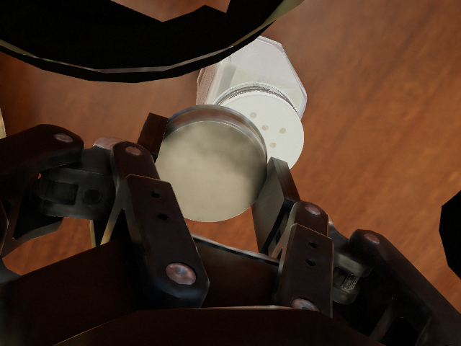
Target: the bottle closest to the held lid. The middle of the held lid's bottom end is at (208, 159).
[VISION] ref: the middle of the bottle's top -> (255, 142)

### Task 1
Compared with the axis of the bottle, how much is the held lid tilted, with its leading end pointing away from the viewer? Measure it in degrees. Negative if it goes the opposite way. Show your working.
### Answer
Leading end at (208, 159)
10 mm back along its center line: (208, 171)
If it were straight, that would be at (208, 171)
The difference has a component of 0.3 px toward the viewer
At about 2.42 px/mm, that's 0.3 / 2.42 = 0.1 mm
Its rear end leans asin(0.1 / 10) = 1° that way, so its leading end points away from the viewer
So: 1
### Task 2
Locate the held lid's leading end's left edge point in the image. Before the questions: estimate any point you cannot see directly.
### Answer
(150, 164)
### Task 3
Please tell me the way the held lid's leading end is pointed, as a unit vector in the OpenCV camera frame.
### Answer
[-0.02, -0.47, 0.88]
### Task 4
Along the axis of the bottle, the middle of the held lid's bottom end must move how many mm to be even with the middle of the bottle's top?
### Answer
12.7 mm
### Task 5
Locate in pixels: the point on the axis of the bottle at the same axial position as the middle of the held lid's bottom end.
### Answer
(258, 156)
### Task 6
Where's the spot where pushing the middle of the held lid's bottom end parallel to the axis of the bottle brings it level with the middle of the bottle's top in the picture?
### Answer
(208, 144)
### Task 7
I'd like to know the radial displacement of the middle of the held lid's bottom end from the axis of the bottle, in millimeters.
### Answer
19.1 mm
